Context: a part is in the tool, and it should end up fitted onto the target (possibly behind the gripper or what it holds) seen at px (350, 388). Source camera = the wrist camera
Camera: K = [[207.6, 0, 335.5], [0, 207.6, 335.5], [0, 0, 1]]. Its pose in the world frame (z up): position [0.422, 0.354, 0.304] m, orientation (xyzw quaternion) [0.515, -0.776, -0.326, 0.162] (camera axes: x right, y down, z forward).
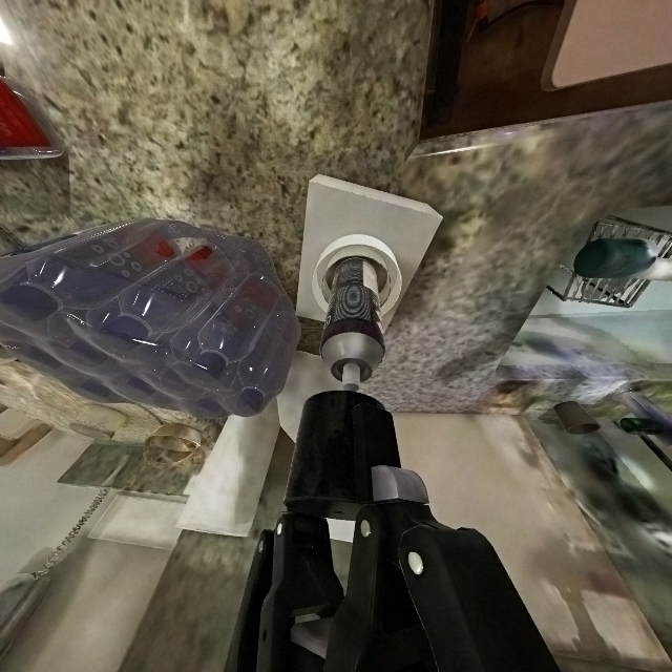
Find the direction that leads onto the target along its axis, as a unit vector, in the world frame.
[0.00, 0.00, -1.00]
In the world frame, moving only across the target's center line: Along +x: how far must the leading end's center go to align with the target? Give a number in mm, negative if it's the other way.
1
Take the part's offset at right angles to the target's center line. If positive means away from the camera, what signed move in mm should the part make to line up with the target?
-3 mm
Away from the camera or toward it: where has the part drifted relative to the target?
Away from it
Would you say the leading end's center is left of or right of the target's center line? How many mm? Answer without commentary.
left, 3 mm
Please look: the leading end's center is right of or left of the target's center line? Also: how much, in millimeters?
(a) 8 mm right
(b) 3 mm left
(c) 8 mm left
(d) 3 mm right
b
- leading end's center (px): (344, 413)
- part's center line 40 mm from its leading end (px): (339, 491)
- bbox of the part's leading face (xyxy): [303, 390, 386, 431]
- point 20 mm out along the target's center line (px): (349, 416)
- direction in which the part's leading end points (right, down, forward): [0.09, -0.67, 0.74]
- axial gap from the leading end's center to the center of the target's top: 17 mm
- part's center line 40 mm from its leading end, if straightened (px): (339, 492)
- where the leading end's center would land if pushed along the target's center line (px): (345, 390)
